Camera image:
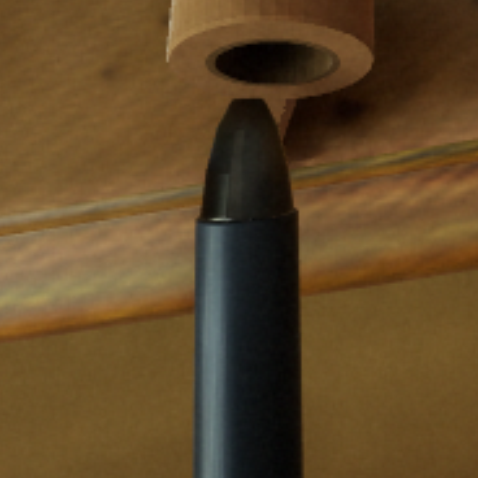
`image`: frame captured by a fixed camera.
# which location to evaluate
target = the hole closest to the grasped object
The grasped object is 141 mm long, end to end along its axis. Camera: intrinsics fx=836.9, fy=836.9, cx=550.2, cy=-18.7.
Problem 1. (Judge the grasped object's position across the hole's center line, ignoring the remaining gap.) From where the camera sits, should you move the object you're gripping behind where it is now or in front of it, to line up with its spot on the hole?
In front

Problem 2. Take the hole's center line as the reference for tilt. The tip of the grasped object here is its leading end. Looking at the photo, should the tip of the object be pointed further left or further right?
It should be pointed further right.

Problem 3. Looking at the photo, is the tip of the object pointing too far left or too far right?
It's pointing too far left.

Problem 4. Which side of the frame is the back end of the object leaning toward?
Right

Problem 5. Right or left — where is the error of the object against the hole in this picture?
Left

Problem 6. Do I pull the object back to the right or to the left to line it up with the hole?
right

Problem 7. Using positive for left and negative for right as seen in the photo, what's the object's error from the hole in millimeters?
+2.6 mm

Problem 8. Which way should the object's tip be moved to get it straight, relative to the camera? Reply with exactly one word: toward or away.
away

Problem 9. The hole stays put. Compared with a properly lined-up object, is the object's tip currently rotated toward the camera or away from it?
The tip is rotated 15° toward the camera.

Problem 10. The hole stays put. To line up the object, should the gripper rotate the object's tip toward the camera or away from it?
Rotate the tip 15° away from the camera.
